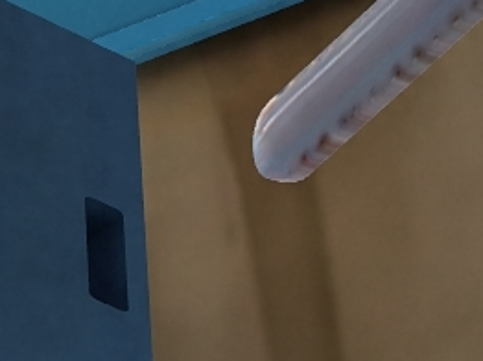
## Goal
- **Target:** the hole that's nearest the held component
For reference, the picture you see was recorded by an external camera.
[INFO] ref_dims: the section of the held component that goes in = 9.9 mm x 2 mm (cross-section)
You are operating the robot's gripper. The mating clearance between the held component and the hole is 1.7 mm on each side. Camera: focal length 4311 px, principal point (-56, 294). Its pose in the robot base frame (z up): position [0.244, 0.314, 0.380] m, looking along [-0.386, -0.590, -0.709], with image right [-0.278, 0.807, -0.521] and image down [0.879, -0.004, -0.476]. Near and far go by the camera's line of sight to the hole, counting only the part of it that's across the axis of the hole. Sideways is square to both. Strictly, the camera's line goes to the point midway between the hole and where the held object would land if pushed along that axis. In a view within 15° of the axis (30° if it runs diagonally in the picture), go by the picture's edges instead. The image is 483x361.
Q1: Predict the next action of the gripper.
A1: Swing the held component's back end 6 degrees down in the image, pivoting on its leading end. Turn it 8 degrees clockwise, as seen from its back end. Shift the held component 0.14 cm up in the image. Then guide it straight in.
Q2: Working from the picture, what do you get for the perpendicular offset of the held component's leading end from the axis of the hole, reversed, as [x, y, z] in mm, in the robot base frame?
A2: [-0.4, -0.7, 1.4]
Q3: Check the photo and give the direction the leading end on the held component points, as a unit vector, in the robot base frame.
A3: [0.35, -0.83, -0.43]
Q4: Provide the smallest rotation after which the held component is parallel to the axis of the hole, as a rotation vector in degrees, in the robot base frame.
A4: [-5, -1, -2]
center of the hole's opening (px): (106, 253)
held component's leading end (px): (259, 161)
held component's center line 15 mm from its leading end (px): (347, 81)
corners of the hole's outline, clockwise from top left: (84, 194), (123, 211), (128, 313), (89, 296)
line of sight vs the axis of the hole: 52 degrees
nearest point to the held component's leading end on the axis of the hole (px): (249, 151)
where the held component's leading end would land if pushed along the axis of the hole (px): (117, 262)
